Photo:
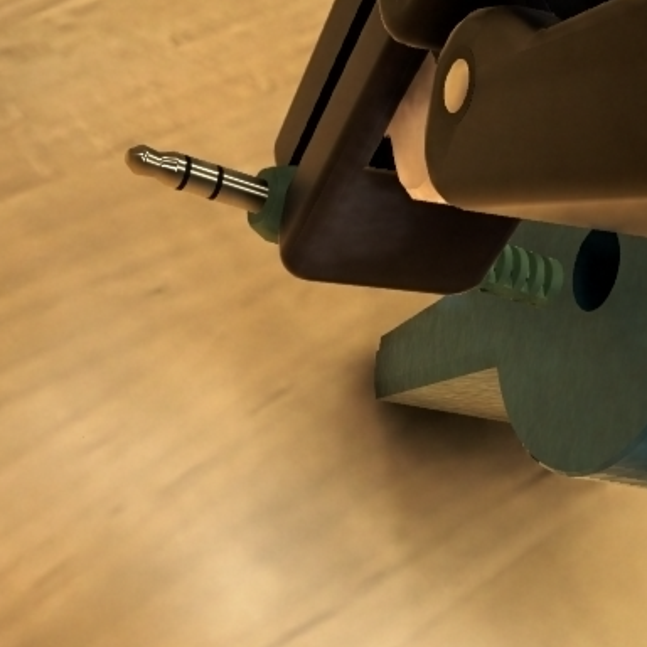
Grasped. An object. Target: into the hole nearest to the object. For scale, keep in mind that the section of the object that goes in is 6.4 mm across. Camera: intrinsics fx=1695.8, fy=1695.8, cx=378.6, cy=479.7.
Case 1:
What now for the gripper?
Swing the object's rear end 4° toward the bottom of the picture and 6° to the far side, pivoting on its leading end. Shift the object 2.9 mm toward the top of the picture. Then guide it straight in.
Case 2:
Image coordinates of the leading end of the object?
(548, 284)
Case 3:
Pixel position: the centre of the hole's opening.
(595, 267)
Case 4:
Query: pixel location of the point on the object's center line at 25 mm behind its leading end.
(357, 225)
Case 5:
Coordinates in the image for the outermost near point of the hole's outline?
(618, 272)
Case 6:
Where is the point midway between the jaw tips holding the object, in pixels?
(363, 233)
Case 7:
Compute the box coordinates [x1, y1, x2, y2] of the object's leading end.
[533, 259, 564, 309]
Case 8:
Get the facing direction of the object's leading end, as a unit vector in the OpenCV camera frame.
[0.85, 0.19, 0.50]
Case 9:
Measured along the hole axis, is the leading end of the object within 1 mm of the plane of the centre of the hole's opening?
no
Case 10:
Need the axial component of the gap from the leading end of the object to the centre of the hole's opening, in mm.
5.1
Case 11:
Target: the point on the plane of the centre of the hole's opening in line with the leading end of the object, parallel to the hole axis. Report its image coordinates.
(587, 292)
